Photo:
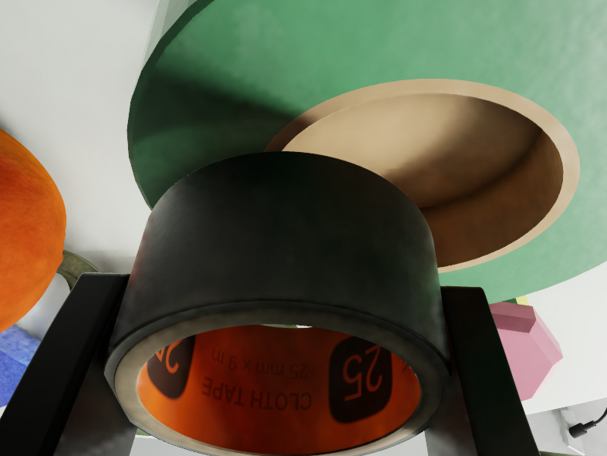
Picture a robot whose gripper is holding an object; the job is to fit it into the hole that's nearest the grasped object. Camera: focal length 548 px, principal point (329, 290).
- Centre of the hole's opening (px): (410, 202)
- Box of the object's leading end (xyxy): [144, 148, 433, 339]
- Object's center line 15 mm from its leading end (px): (286, 339)
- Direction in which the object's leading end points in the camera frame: [0.00, -0.78, 0.62]
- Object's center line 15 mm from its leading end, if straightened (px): (284, 348)
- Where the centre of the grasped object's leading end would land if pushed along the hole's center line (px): (293, 213)

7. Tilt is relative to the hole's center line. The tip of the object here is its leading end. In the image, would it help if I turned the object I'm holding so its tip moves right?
Yes

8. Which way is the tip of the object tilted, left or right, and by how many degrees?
Left, 2 degrees

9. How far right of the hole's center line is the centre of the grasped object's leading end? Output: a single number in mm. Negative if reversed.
-20

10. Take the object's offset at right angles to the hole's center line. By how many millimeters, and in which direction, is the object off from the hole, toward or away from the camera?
3 mm away from the camera

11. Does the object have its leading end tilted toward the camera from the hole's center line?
No

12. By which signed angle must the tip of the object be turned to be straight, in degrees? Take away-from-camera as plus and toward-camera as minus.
-11°
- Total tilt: 11°
